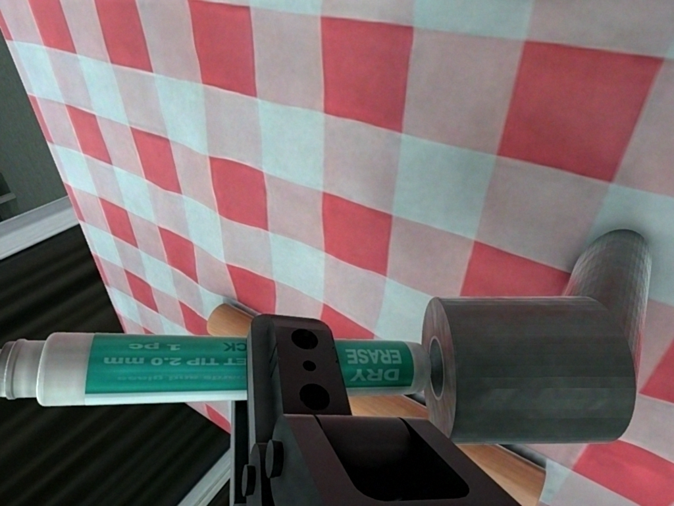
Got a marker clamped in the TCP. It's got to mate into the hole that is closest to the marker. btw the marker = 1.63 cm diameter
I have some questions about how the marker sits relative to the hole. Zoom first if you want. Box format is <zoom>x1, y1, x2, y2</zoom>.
<zoom>290, 270, 460, 440</zoom>
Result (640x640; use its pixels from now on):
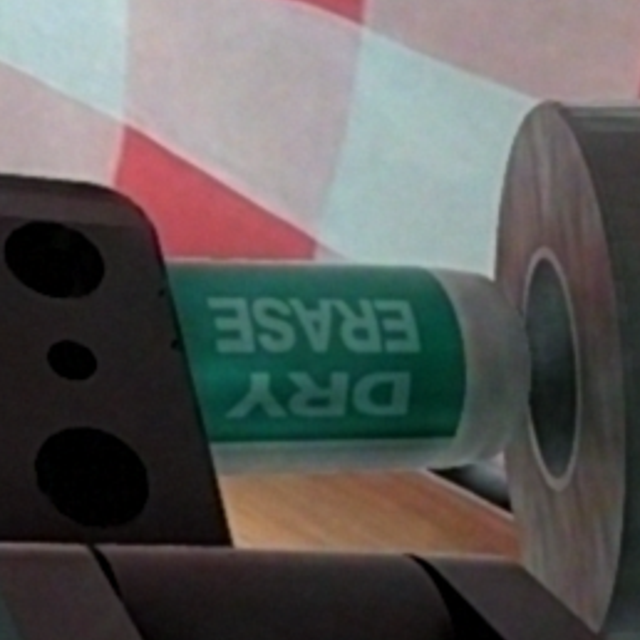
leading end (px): (483, 365)
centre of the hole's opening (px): (549, 366)
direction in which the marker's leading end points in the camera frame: [0.92, 0.10, 0.39]
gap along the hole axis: 4.4 mm
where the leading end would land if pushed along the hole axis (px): (535, 364)
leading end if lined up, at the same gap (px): (494, 366)
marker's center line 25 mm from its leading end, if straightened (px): (184, 366)
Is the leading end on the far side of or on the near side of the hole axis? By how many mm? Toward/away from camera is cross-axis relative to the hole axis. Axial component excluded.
far side, 4.6 mm
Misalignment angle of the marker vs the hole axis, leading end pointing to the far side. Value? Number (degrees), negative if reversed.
22
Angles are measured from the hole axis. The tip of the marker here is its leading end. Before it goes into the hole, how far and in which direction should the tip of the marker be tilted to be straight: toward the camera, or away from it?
22° toward the camera
